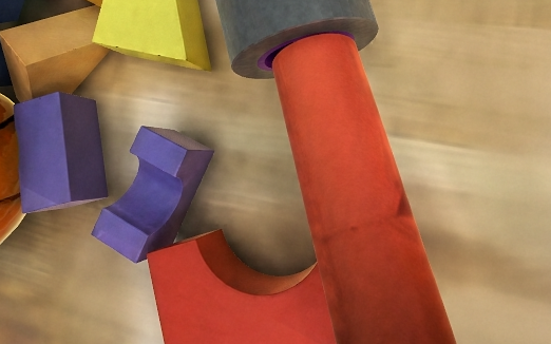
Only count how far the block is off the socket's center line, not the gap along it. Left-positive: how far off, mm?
-3.0 mm
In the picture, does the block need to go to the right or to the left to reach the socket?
It needs to go to the left.
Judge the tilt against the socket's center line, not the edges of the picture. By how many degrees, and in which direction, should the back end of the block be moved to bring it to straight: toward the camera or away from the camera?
11°, away from the camera
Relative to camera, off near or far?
Near
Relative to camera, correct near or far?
Far
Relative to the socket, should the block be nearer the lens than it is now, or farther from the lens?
Farther
